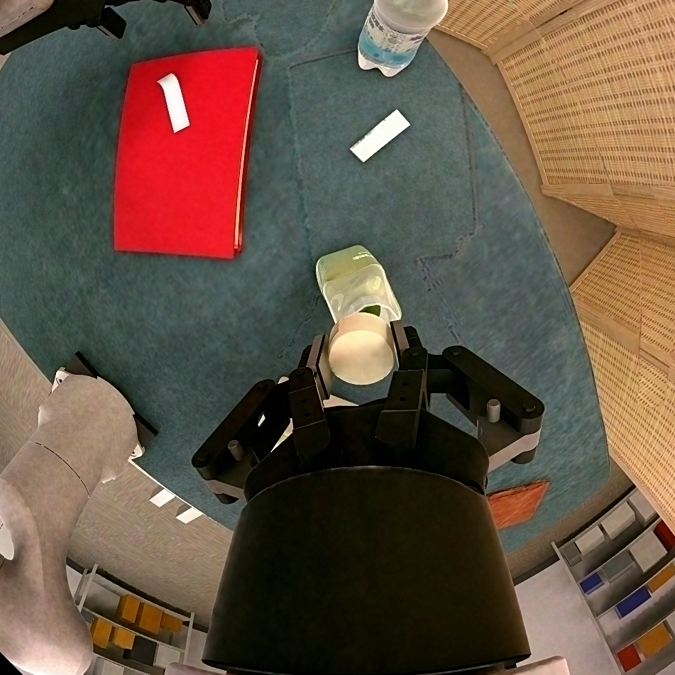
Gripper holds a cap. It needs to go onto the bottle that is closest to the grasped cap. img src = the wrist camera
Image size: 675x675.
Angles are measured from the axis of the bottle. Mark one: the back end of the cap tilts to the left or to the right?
left

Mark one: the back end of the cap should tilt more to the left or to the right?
right

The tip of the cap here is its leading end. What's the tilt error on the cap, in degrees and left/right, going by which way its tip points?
9° right

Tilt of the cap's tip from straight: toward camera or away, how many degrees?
Toward, 4°

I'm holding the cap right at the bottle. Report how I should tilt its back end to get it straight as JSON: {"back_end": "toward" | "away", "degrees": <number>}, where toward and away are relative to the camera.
{"back_end": "toward", "degrees": 4}

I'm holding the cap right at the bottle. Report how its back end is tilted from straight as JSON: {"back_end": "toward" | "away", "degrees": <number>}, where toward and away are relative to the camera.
{"back_end": "away", "degrees": 4}

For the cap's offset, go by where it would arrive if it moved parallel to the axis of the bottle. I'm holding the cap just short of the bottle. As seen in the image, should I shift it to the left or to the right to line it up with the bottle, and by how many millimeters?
To the right, 10.0 mm

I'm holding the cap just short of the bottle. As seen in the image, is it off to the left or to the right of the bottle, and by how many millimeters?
To the left, 10.0 mm

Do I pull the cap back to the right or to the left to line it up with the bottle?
right
